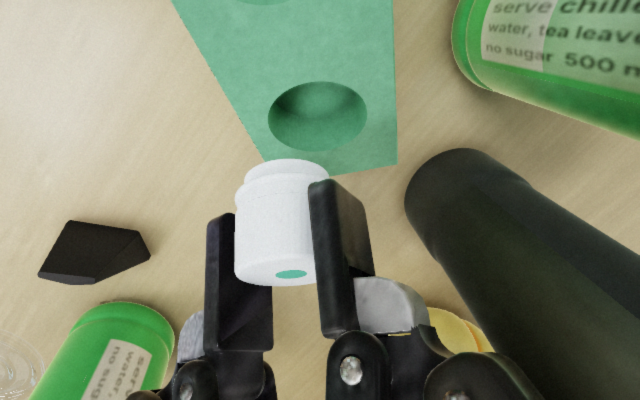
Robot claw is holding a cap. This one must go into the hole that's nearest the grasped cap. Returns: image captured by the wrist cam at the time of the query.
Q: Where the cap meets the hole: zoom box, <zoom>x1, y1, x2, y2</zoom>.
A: <zoom>130, 10, 440, 320</zoom>
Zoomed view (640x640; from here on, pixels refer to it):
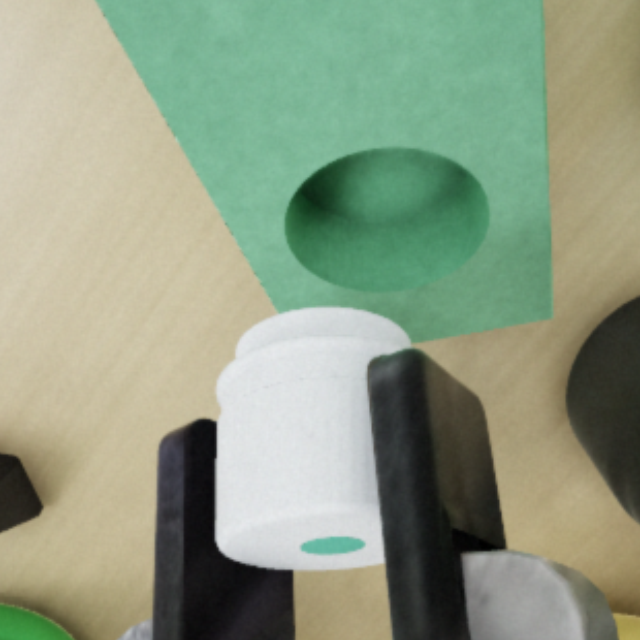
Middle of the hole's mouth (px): [387, 228]
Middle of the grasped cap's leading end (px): [324, 353]
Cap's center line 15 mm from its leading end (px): [328, 448]
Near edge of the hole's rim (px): [386, 147]
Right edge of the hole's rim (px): [489, 222]
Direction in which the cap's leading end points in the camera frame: [-0.08, -0.90, 0.44]
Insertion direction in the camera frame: [-0.08, -0.86, 0.50]
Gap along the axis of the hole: 24 mm
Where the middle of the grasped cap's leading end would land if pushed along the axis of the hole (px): [320, 229]
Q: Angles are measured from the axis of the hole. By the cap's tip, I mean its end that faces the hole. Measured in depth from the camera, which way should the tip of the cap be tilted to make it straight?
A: Away from the camera
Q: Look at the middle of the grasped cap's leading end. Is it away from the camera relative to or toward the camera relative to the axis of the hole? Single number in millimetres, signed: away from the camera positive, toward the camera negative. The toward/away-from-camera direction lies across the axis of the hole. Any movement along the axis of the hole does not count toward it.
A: -1
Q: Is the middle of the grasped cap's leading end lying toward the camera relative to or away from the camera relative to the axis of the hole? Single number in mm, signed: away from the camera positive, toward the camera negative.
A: -1
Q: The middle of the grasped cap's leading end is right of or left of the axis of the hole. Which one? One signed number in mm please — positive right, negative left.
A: -11
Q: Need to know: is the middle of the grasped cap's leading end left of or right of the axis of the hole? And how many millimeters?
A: 11 mm left
